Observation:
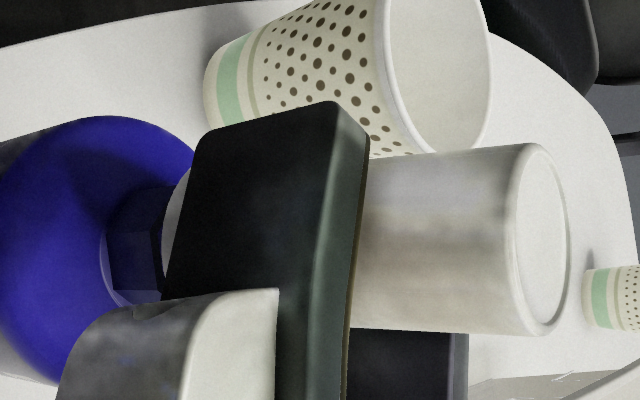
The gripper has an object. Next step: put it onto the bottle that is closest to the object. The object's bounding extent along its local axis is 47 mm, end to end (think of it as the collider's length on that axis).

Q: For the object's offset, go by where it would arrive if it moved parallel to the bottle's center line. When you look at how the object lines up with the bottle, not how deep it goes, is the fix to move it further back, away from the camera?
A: Yes
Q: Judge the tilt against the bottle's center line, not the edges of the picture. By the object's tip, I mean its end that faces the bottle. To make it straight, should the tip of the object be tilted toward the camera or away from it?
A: The tip should be tilted 4° away from the camera.
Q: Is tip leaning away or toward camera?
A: toward
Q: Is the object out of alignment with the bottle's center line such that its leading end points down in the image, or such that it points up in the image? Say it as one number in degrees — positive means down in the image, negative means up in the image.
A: -1
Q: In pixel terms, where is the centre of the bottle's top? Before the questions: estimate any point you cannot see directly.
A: (208, 248)
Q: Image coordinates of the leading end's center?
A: (233, 246)
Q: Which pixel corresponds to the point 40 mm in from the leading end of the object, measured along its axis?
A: (485, 239)
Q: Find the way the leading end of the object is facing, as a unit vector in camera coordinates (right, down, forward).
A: [-0.81, 0.06, 0.59]
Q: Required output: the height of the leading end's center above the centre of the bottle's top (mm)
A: 8 mm
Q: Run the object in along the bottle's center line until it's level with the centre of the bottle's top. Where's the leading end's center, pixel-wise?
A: (198, 248)
